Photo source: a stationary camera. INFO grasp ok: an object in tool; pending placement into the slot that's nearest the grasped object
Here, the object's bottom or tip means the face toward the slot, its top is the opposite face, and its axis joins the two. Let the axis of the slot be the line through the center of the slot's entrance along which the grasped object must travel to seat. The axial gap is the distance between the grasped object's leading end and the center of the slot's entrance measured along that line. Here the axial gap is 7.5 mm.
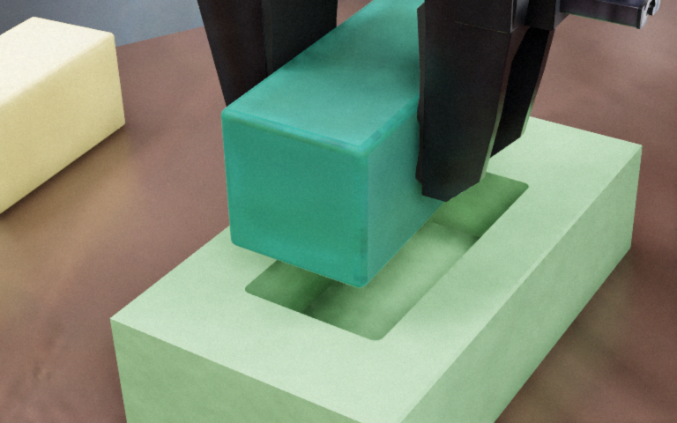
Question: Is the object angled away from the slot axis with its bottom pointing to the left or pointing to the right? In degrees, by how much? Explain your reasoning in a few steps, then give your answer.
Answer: Bottom at (374, 190)
20 mm back along its center line: (375, 101)
If it were straight, that would be at (373, 100)
The difference has a component of 2.0 px to the right
At about 5.28 px/mm, that's 2.0 / 5.28 = 0.4 mm
Its top leans asin(0.4 / 20) = 1° that way, so its bottom points to the left
Final answer: left, 1°
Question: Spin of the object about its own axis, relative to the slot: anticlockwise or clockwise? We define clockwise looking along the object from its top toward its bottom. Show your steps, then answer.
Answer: Across its bottom, its midline runs from (312, 171) to (440, 210)
Matched to the slot, that would run from (313, 170) to (438, 212)
So it's rolled about 2° anticlockwise
Final answer: anticlockwise
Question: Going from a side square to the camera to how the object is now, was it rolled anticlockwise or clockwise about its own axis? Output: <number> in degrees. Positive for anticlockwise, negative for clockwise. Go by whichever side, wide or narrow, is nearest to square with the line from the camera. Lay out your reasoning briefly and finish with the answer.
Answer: Across its bottom, its midline runs from (312, 171) to (440, 210)
Square to the camera, that would run from (301, 190) to (448, 191)
So it's rolled about 29° clockwise
Final answer: -29
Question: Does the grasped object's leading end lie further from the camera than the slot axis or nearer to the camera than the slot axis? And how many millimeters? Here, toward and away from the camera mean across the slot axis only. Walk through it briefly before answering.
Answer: Bottom at (374, 190), slot at (394, 234)
Gap along the axis ≈ 7.5 mm
Pushed straight in, it lands at (375, 222)
Its miss has a component of 12.3 px further from the camera
Scale that way ≈ 2.74 px/mm
Offset = 12.3 / 2.74 = 4.5 mm
Final answer: further, 4.5 mm
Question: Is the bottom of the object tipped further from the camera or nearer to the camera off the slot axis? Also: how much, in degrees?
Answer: further, 1°
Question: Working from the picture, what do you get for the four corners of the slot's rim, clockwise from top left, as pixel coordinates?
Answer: (240, 290), (407, 149), (531, 184), (378, 342)
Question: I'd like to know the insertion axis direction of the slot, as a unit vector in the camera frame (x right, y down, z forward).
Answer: [0.03, 0.84, 0.54]
